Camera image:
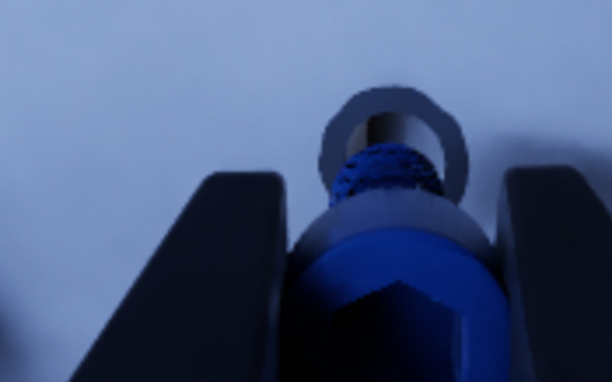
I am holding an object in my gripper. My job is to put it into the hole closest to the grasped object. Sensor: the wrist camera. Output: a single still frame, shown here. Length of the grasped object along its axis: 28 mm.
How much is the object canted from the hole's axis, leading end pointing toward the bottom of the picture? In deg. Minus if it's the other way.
0
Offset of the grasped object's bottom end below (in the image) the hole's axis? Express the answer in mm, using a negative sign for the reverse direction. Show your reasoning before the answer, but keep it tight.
Leading end at (387, 197), hole at (393, 163)
Gap along the axis ≈ 17.8 mm
Pushed straight in, it lands at (425, 138)
Its miss has a component of 25.4 px toward the top of the picture
Scale that way ≈ 11.66 px/mm
Offset = 25.4 / 11.66 = 2.2 mm
So: -2.2
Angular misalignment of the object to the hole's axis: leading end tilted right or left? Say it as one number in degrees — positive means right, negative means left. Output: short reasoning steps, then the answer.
Leading end at (387, 197)
20 mm back along its center line: (391, 296)
If it were straight, that would be at (320, 298)
The difference has a component of 69.7 px right
At about 17.58 px/mm, that's 69.7 / 17.58 = 4.0 mm
Its tail end leans asin(4.0 / 20) = 12° that way, so its leading end points left
So: -12
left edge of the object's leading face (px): (330, 198)
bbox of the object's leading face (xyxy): [330, 140, 443, 253]
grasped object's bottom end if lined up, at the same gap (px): (349, 226)
